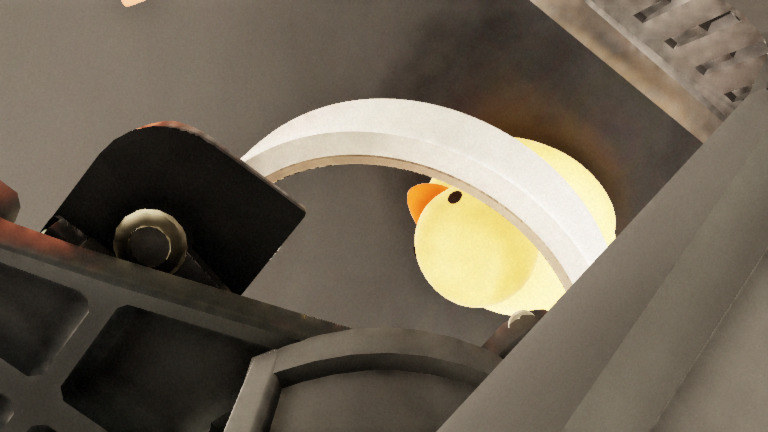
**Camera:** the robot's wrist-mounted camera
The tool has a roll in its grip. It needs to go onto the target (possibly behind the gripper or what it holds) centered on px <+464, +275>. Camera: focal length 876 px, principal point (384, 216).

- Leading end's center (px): (401, 299)
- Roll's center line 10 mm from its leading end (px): (390, 324)
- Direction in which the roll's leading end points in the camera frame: [0.26, -0.43, 0.87]
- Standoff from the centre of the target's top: 7.6 mm
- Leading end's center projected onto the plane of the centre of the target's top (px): (410, 281)
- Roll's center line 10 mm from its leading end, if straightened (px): (389, 324)
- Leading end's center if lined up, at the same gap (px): (457, 293)

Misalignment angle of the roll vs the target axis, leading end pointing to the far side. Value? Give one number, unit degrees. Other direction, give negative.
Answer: 1

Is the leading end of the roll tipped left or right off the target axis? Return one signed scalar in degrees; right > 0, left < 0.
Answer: 0

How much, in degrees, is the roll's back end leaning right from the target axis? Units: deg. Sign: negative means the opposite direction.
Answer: 0

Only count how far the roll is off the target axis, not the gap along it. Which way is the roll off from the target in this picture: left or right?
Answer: left

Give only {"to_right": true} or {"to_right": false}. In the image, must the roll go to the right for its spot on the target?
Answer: {"to_right": true}

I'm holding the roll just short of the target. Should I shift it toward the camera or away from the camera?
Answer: I should shift it toward the camera.

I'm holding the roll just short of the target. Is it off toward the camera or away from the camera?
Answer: It's off away from the camera.
